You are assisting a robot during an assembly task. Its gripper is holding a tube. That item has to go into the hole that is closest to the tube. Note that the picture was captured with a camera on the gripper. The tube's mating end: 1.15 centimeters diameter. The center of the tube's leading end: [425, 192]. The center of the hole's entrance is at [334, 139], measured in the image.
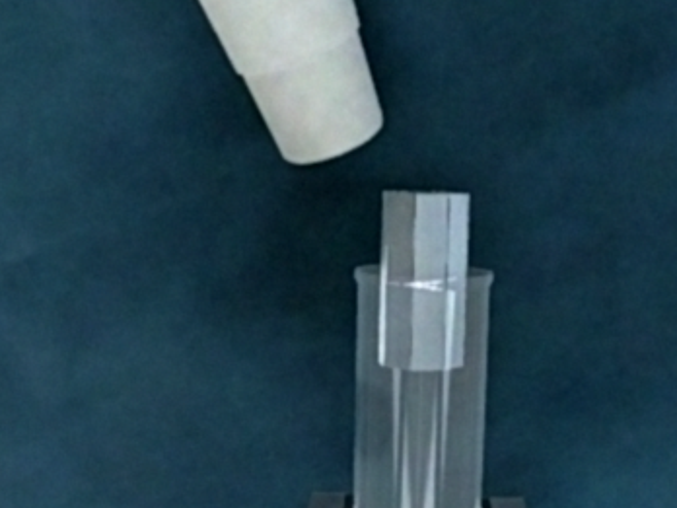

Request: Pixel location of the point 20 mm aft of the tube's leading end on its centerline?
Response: [421, 332]
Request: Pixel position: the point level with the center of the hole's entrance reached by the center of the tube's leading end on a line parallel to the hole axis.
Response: [398, 118]
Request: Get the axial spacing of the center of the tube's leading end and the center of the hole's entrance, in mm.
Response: 11.8
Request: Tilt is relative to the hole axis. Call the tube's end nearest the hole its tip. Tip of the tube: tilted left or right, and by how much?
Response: Right by 22°
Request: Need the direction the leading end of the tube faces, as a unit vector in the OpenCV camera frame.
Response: [0.02, -1.00, -0.09]
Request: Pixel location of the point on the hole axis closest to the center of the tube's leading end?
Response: [362, 213]
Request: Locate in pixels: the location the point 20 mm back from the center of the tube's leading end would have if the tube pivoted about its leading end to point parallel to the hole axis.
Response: [467, 310]
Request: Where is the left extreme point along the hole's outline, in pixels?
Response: [290, 156]
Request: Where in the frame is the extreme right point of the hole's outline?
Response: [377, 123]
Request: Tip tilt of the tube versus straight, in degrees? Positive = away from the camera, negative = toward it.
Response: +20°
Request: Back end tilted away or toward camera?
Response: toward
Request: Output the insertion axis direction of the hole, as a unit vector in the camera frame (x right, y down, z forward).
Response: [-0.33, -0.85, -0.42]
